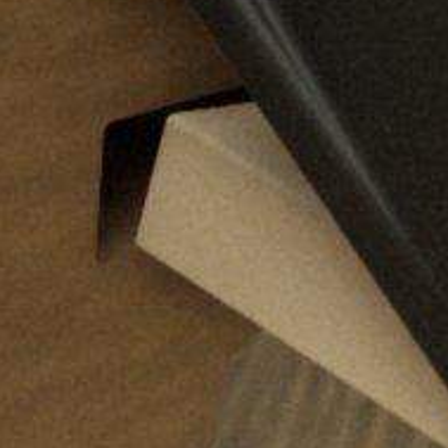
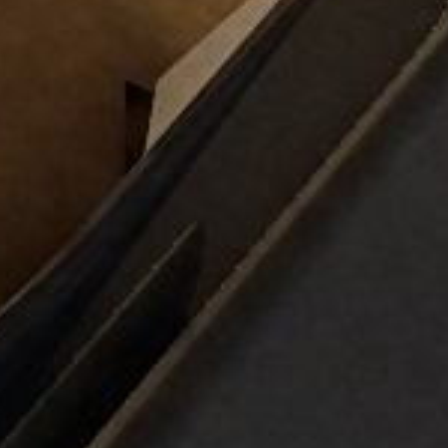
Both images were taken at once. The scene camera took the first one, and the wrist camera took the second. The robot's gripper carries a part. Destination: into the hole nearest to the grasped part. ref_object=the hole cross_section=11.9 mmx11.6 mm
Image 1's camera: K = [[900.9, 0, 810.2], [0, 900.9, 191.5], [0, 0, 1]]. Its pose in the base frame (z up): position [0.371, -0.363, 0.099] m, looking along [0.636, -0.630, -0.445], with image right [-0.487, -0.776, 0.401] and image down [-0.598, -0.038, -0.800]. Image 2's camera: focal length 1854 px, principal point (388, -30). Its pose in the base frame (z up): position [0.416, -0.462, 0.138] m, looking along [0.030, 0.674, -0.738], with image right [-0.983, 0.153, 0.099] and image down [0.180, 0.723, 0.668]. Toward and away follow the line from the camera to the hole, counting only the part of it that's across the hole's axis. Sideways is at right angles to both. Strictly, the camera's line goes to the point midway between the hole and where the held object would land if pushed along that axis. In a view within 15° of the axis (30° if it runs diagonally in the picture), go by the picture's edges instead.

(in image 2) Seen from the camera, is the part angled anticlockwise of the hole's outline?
No
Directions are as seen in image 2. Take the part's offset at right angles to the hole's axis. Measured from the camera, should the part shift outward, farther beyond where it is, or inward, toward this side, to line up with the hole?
Outward
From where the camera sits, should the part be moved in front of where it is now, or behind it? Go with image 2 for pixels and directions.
behind
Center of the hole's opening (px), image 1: (180, 170)
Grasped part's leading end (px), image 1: (215, 166)
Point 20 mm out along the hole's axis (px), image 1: (406, 310)
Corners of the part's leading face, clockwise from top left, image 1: (164, 112), (291, 94), (256, 211), (130, 246)
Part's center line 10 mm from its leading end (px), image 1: (325, 236)
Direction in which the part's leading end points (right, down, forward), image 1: [-0.86, -0.50, 0.12]
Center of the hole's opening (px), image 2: (192, 175)
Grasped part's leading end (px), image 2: (206, 169)
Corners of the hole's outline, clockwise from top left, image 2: (124, 77), (253, 145), (261, 275), (123, 208)
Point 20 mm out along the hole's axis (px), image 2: (389, 5)
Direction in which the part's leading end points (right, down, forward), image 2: [-0.68, 0.58, 0.43]
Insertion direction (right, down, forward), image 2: [-0.67, 0.59, 0.44]
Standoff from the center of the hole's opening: 2.3 mm
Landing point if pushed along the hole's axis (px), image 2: (185, 187)
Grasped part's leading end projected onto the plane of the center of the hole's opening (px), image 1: (190, 151)
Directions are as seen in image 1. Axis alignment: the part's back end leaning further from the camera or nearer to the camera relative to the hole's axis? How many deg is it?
0°
